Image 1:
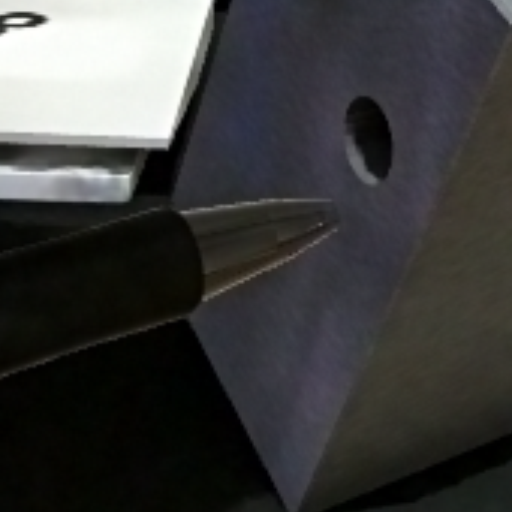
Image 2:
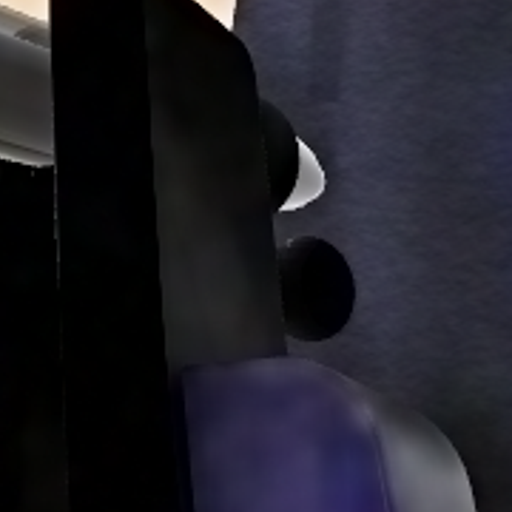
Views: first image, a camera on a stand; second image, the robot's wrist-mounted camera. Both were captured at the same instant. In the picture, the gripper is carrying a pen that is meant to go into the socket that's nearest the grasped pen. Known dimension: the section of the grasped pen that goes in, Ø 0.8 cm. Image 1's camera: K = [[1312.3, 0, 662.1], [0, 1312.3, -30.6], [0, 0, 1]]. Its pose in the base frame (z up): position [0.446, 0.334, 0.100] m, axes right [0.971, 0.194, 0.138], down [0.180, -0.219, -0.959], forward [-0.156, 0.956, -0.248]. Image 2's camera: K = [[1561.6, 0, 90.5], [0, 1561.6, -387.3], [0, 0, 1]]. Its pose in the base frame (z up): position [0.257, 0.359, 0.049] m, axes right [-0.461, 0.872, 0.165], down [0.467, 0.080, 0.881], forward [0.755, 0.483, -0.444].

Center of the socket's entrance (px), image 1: [367, 140]
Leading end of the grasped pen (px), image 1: [331, 214]
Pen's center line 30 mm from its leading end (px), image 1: [48, 298]
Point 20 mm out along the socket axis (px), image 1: [189, 175]
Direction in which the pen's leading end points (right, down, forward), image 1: [0.73, -0.14, 0.67]
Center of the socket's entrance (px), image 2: [308, 288]
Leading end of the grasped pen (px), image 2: [307, 180]
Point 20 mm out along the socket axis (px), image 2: [231, 294]
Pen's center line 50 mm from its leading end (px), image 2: [81, 108]
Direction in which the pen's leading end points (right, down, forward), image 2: [0.45, 0.40, 0.80]
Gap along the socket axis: 2 mm
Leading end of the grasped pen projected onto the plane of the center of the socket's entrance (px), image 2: [313, 181]
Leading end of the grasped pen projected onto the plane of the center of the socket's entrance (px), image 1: [345, 211]

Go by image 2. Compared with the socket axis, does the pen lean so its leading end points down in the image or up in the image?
Down

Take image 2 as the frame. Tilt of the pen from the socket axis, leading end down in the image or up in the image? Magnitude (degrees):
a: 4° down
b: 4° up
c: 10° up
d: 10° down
a
